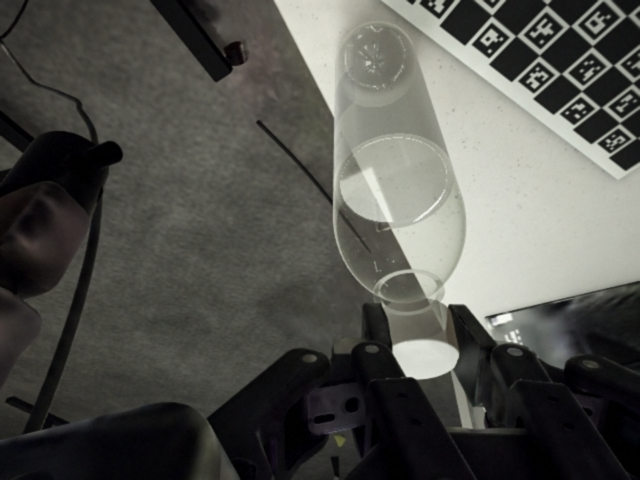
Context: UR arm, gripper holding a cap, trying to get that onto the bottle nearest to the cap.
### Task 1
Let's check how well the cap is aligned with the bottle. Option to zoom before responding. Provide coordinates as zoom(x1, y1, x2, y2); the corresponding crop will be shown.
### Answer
zoom(260, 140, 510, 390)
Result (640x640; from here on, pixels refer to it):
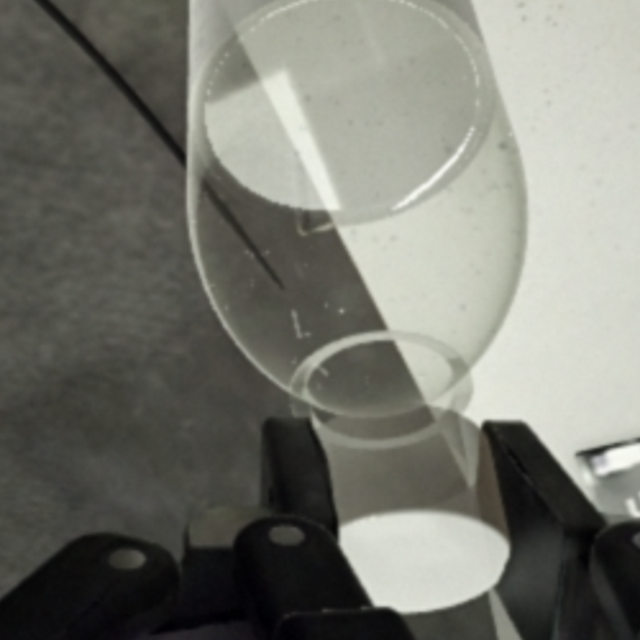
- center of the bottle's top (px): (381, 398)
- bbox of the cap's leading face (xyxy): [295, 403, 491, 512]
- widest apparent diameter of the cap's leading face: 196 px
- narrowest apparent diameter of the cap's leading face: 108 px
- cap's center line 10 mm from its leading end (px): (400, 518)
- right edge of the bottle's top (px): (474, 387)
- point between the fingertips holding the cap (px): (388, 474)
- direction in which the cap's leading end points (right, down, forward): [0.03, -0.71, 0.70]
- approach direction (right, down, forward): [0.03, -0.71, 0.71]
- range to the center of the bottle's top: 20.7 cm
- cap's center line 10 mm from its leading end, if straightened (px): (400, 518)
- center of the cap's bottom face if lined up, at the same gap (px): (400, 528)

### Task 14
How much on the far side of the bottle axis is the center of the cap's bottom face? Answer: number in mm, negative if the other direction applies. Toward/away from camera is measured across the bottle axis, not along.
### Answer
-20

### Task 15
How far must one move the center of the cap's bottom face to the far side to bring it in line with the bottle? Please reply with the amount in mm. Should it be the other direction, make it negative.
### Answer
20

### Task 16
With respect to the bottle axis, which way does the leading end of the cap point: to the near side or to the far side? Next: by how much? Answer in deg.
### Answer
near side, 1 deg
